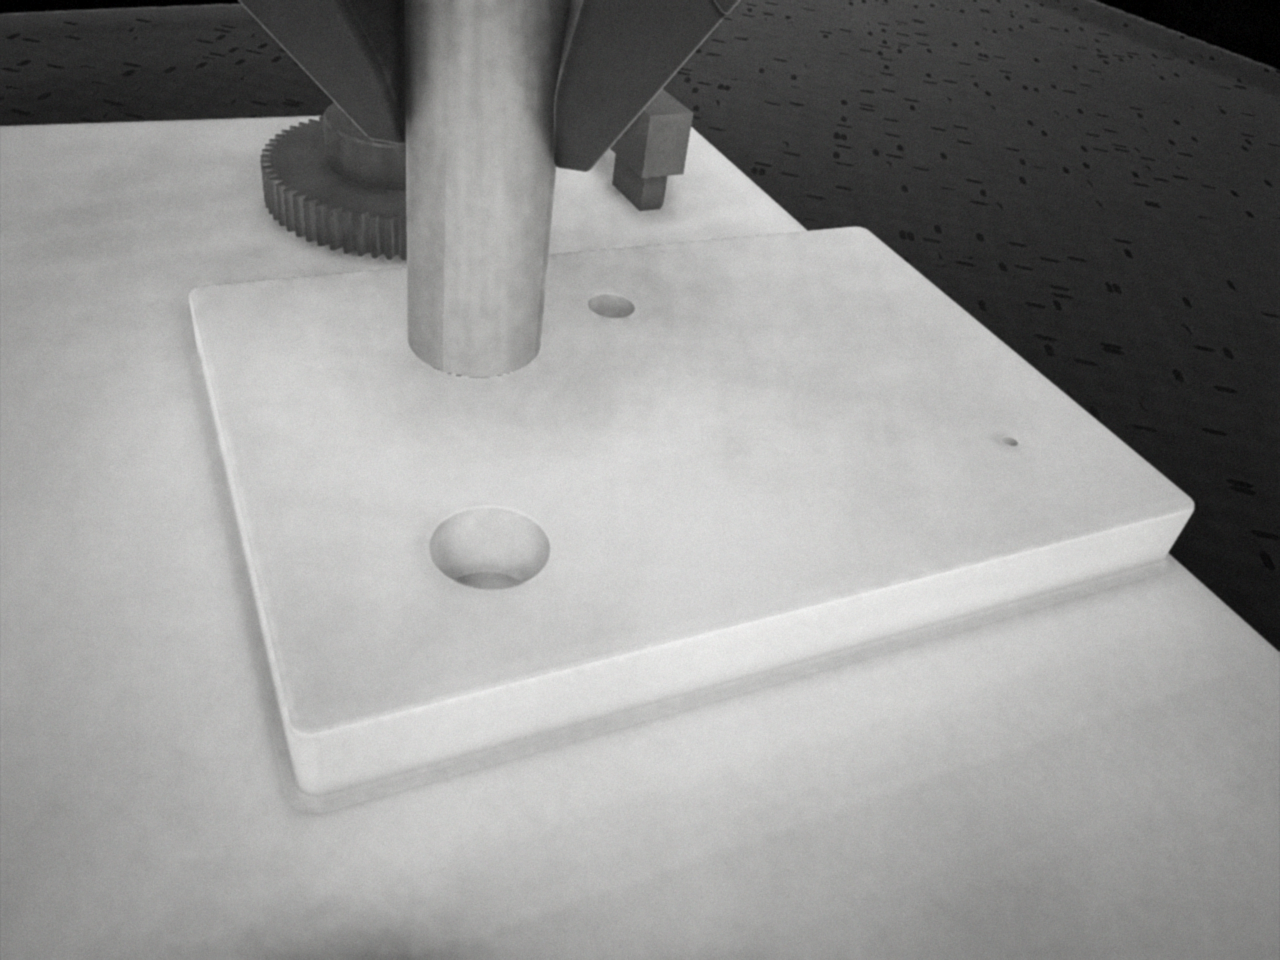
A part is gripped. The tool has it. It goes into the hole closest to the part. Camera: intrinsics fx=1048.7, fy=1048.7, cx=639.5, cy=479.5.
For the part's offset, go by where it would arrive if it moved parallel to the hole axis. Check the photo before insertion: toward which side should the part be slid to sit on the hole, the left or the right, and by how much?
The right, 3.2 mm

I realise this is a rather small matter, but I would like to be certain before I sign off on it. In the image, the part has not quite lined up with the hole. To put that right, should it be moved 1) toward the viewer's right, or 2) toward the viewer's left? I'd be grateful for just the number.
1

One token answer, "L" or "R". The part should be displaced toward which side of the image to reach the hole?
R

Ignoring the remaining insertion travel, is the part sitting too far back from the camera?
Yes.

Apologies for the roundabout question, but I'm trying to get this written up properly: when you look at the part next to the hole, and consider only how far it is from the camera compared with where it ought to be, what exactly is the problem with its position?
It's too far from the camera

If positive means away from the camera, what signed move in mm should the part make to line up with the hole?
-1.2 mm
